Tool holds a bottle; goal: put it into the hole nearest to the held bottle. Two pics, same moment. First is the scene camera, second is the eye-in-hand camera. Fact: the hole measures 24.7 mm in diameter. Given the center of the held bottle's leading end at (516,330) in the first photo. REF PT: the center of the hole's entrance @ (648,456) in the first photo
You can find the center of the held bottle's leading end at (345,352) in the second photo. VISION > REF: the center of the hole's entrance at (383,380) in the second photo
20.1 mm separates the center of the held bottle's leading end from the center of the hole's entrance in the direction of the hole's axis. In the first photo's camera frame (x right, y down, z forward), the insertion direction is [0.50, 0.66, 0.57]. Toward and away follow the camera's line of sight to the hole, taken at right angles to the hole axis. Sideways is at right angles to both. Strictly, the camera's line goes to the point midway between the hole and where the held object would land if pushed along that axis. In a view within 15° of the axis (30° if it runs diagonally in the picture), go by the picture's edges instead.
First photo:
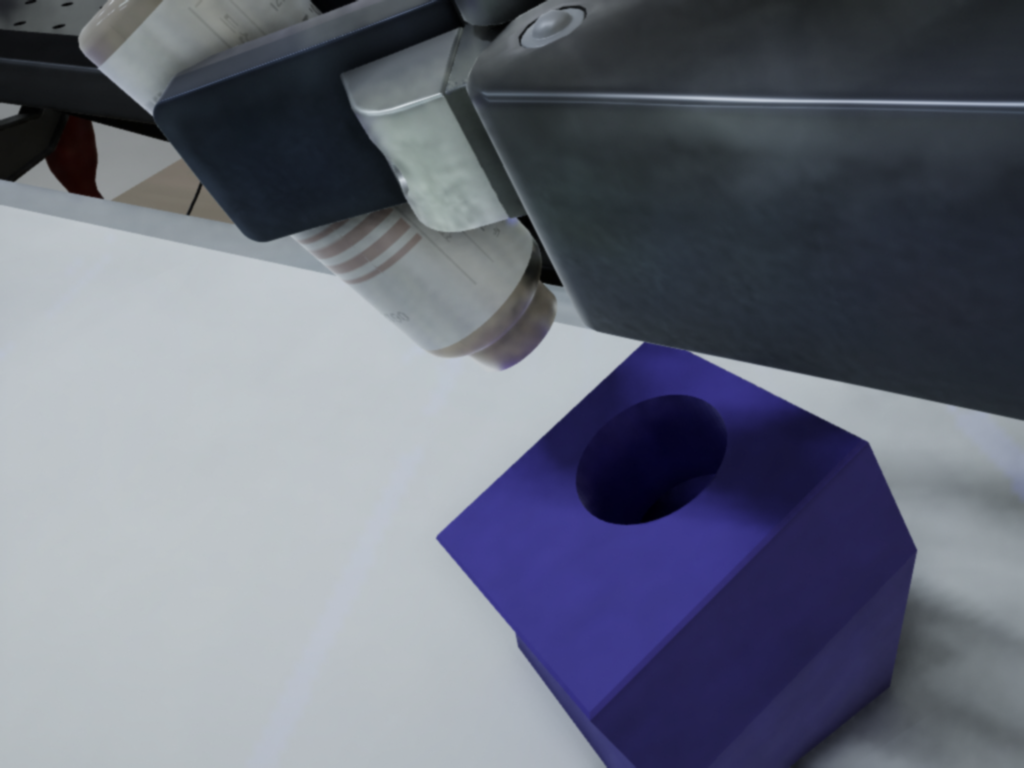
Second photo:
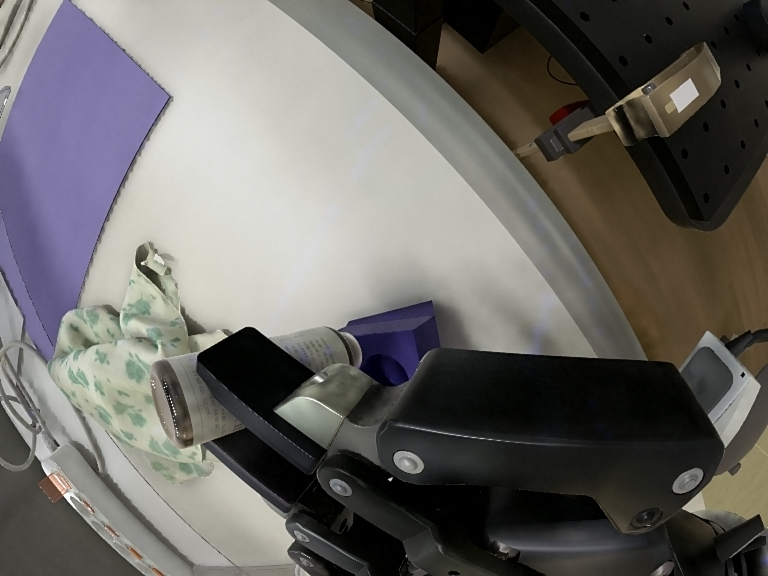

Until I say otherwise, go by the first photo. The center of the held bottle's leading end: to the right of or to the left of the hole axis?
left
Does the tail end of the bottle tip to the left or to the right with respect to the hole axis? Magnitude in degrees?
9° left
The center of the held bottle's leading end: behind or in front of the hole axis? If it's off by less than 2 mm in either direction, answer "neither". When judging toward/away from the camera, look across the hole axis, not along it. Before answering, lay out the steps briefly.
The first photo: leading end at (516,330), hole at (648,456)
The second photo: leading end at (345,352), hole at (383,380)
Let g be the gap along the axis, d the offset away from the first photo's camera, and s the offset to the right in the first photo
s ≈ -5.6 mm
In the first photo it looks 27.4 mm out along the axis: 0.73 g + 0.68 d + 0.02 s = 27.4
In the second photo it looks 4.3 mm out along the axis: 0.59 g - 0.58 d - 0.56 s = 4.3
Solving: g = 20.3 mm, d = 18.7 mm
Answer: behind
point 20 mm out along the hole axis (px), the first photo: (589,368)
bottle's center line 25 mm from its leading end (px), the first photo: (404,223)
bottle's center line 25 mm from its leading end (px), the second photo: (293,369)
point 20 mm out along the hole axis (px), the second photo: (359,399)
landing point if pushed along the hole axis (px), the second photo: (371,338)
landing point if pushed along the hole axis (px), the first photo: (575,413)
